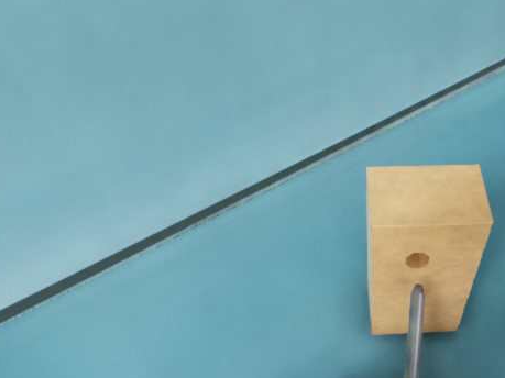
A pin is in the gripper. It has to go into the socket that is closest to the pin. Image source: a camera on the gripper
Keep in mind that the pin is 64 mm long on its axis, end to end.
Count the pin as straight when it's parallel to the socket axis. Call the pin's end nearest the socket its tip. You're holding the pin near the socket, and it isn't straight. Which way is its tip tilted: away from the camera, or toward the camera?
toward
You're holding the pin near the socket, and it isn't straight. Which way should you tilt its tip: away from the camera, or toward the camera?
away
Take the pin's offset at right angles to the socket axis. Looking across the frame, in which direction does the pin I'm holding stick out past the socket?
To the left.
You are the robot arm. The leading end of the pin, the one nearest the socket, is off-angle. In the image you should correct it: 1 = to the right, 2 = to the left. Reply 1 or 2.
2
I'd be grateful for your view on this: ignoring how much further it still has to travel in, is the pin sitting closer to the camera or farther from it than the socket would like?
farther
